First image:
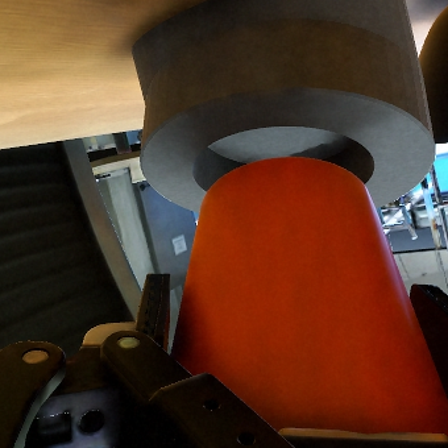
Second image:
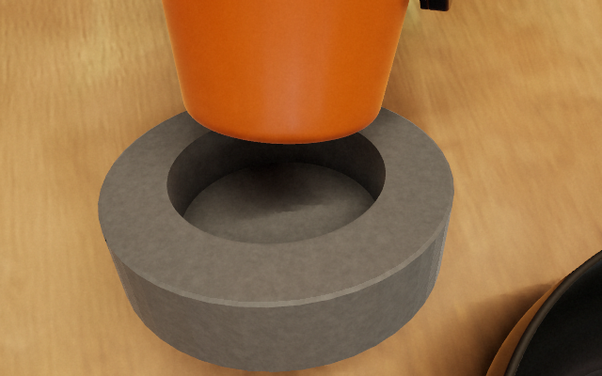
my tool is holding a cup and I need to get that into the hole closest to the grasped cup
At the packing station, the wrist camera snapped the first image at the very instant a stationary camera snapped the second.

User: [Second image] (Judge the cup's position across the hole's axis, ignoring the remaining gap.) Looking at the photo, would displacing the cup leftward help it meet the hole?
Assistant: Yes
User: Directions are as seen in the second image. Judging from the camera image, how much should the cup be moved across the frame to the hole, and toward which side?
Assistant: 3 mm toward the left
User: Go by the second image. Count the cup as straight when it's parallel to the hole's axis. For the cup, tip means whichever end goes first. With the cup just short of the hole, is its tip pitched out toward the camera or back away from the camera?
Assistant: Out toward the camera
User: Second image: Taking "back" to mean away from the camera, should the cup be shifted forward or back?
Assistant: forward
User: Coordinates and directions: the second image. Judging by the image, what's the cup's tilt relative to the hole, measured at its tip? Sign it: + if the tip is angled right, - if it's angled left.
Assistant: -5°
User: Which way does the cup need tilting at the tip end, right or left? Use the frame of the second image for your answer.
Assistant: Right
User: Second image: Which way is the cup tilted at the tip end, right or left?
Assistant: Left
